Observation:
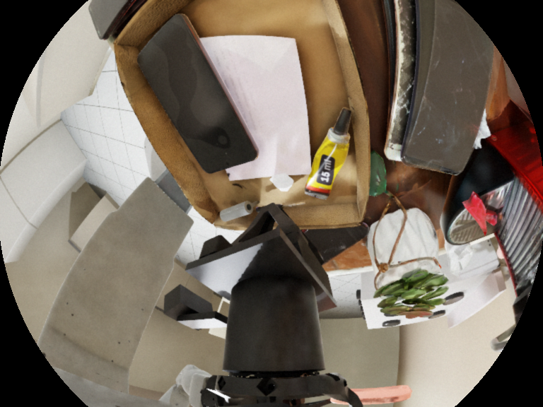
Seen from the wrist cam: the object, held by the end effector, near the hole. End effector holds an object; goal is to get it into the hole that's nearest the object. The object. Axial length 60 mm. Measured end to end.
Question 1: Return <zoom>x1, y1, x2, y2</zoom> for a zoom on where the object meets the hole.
<zoom>210, 150, 310, 250</zoom>
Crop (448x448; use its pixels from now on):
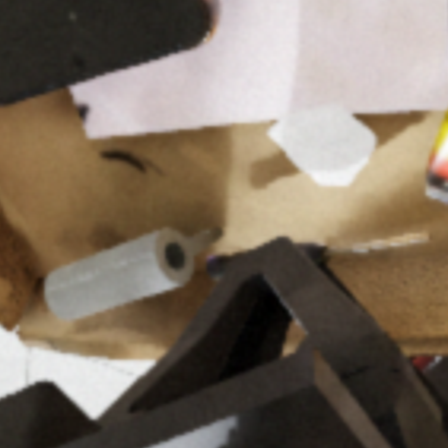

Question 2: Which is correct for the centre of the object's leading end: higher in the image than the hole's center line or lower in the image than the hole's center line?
Lower

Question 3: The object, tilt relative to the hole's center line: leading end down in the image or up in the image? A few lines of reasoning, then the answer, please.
Leading end at (213, 267)
50 mm back along its center line: (387, 244)
If it were straight, that would be at (388, 210)
The difference has a component of 31.2 px down in the image
At about 4.56 px/mm, that's 31.2 / 4.56 = 6.8 mm
Its rear end leans asin(6.8 / 50) = 8° that way, so its leading end points up in the image
=> Up

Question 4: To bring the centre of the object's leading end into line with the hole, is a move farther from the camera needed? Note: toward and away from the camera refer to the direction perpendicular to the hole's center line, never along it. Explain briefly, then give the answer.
Leading end at (213, 267), hole at (175, 256)
Gap along the axis ≈ 4.8 mm
Pushed straight in, it lands at (198, 272)
Its miss has a component of 16.9 px farther from the camera
Scale that way ≈ 2.44 px/mm
Offset = 16.9 / 2.44 = 6.9 mm
=> No

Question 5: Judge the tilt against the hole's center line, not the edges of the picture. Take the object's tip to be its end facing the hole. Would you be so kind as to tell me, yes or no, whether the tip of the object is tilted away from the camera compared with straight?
Yes

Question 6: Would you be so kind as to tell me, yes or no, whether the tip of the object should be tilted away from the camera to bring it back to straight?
No

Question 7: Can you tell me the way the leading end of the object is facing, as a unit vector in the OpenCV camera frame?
[-0.79, 0.12, 0.60]
